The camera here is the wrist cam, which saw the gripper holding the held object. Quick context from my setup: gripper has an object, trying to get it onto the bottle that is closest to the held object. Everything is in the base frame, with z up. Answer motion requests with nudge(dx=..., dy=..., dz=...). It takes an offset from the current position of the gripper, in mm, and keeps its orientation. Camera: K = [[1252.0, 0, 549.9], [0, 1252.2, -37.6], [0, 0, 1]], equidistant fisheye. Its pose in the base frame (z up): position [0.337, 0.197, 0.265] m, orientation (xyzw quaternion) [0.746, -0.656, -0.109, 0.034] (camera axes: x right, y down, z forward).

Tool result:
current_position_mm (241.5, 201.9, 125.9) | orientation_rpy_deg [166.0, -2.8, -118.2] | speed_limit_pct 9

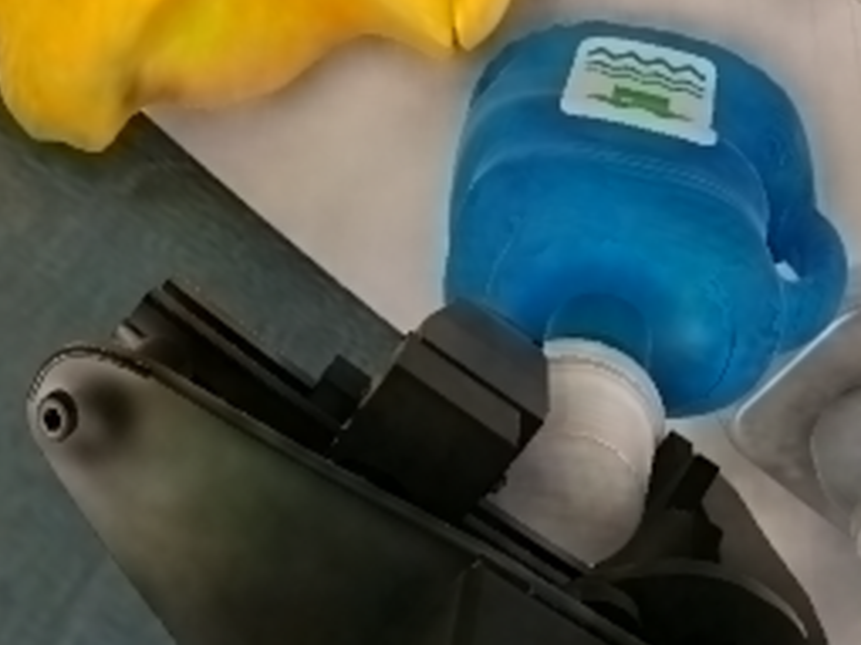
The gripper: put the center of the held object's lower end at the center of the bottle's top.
nudge(dx=3.0, dy=-1.7, dz=-6.9)
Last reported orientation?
[166.0, -2.8, -118.2]
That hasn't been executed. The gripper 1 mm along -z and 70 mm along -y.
nudge(dx=0.0, dy=-70.0, dz=-1.0)
